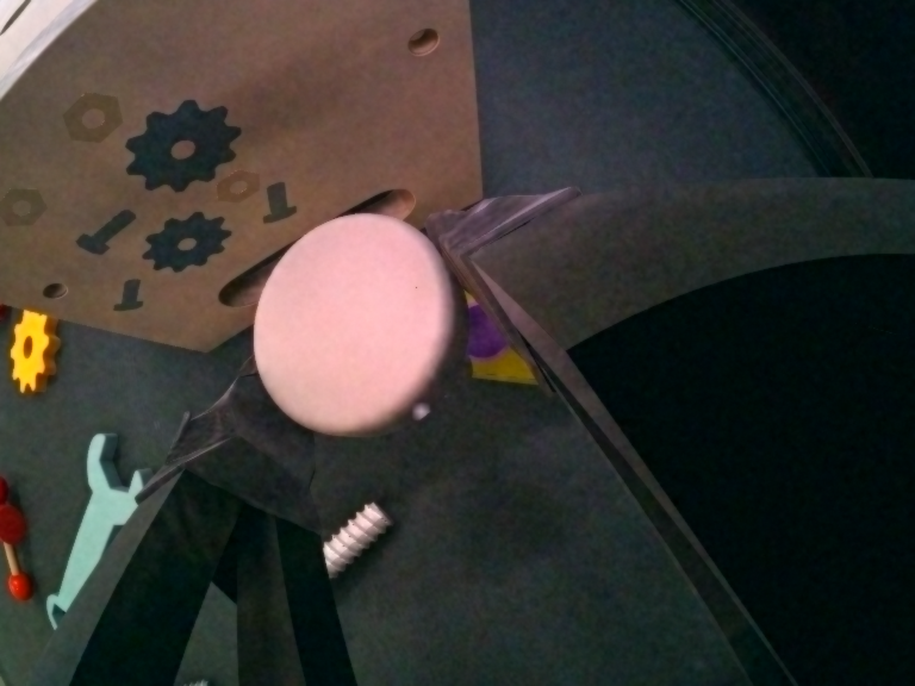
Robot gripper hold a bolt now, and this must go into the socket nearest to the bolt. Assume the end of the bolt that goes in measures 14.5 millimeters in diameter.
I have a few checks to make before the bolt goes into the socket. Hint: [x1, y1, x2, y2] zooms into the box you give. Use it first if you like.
[340, 280, 570, 510]
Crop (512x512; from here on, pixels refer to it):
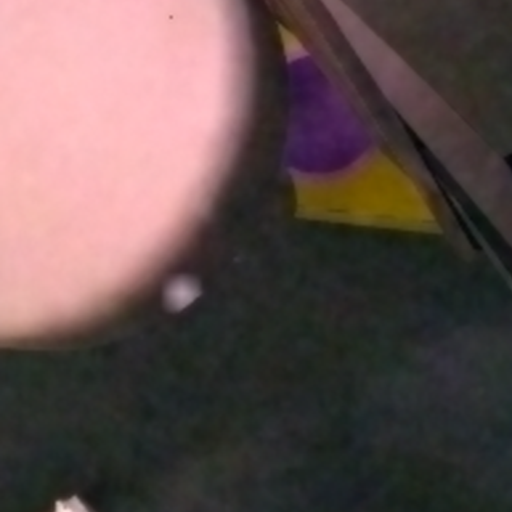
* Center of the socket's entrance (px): (318, 113)
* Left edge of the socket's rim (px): (257, 114)
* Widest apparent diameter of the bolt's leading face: 117 px
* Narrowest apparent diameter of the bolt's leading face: 111 px
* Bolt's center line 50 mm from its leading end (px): (35, 100)
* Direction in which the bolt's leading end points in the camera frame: [0.26, 0.20, 0.94]
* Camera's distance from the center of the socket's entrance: 12.5 cm
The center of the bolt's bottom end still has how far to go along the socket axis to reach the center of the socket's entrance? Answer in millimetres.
Unclear from nearly end-on: about 9 to 23 mm. A look from the side would settle it.
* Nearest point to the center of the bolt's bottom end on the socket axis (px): (316, 95)
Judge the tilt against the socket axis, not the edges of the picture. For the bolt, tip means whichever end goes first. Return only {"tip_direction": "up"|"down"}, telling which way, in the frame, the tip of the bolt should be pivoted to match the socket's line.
{"tip_direction": "up"}
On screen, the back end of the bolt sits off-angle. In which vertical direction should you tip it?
Down
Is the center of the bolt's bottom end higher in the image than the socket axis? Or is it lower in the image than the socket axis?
Lower
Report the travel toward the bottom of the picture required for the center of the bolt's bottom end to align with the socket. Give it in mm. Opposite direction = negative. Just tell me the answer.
-12.7
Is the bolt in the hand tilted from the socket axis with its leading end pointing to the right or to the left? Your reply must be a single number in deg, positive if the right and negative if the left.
+10.6
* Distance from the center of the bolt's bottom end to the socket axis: 15.5 mm
